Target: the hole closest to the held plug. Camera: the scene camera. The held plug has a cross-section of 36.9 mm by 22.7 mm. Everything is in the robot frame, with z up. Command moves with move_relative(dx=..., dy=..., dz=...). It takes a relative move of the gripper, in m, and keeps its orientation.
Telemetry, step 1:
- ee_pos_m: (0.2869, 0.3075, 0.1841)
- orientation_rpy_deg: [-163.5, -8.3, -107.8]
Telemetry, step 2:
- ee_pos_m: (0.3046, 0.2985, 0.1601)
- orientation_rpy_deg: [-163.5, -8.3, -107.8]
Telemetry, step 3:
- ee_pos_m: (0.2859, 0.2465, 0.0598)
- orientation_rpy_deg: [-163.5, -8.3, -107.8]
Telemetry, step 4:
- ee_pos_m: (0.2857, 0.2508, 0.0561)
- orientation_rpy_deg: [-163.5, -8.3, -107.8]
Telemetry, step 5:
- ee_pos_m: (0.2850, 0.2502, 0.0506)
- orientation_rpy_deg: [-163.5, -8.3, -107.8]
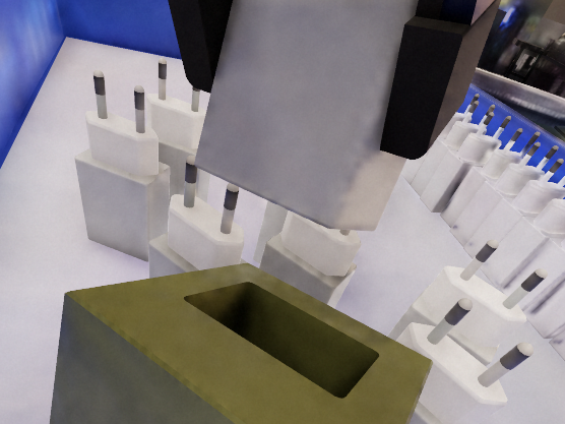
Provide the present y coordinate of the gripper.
0.2502
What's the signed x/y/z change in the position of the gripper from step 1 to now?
(-0.0019, -0.0573, -0.1335)
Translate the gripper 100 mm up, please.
move_relative(dx=0.0000, dy=0.0000, dz=0.1000)
